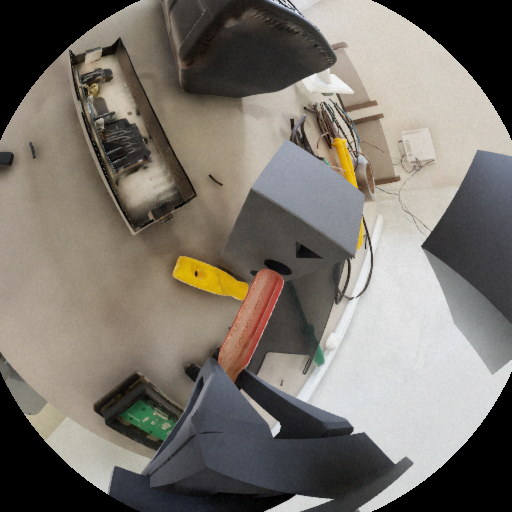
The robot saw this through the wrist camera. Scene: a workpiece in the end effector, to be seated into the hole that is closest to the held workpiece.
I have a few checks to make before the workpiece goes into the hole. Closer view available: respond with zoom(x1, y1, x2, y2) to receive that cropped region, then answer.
zoom(210, 230, 350, 370)
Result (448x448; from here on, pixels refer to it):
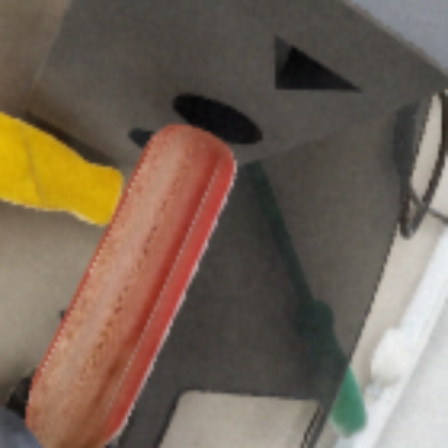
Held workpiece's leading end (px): (202, 134)
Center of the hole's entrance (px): (216, 120)
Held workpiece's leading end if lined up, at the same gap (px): (209, 136)
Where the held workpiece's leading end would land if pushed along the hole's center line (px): (210, 118)
